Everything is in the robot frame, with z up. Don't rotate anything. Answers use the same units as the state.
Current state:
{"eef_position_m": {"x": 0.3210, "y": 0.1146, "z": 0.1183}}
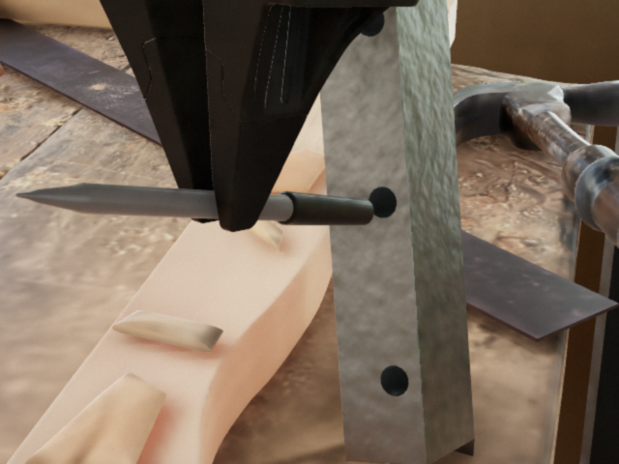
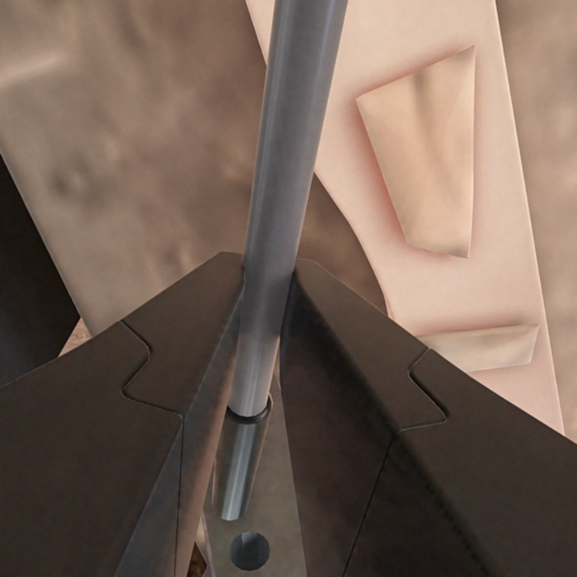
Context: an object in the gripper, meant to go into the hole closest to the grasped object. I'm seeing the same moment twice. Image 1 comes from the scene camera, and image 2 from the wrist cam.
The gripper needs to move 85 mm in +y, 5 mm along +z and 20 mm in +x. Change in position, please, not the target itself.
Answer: {"x": 0.0200, "y": 0.0850, "z": 0.0050}
